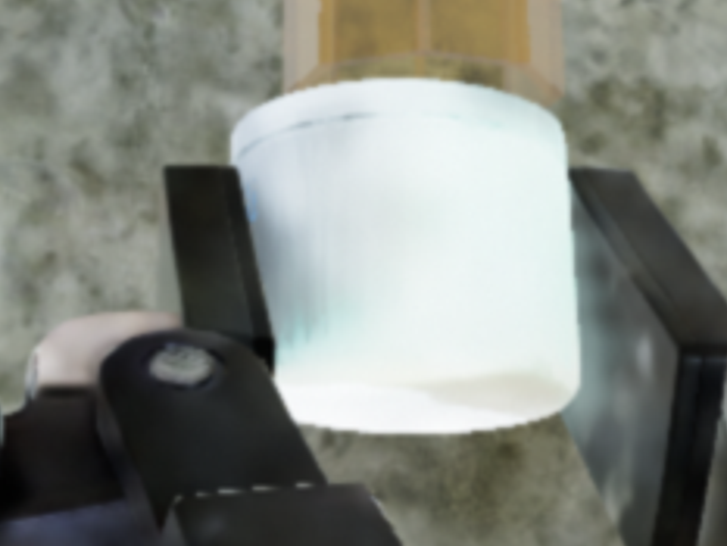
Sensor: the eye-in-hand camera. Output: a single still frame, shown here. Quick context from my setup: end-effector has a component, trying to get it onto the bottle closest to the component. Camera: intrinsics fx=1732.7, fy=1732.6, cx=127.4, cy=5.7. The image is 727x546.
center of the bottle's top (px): [421, 97]
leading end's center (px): [394, 142]
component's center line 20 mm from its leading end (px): [397, 346]
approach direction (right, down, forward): [0.04, -0.94, 0.35]
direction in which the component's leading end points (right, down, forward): [0.06, -0.89, 0.45]
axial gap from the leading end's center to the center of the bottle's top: 4.6 mm
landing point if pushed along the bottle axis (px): [394, 96]
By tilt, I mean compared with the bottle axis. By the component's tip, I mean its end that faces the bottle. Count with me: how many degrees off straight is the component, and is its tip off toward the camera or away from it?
6 degrees, away from the camera.
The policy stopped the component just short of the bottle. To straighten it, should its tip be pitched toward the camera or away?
Its tip should be pitched toward the camera.
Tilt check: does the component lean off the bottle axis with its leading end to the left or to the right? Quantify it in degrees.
0°
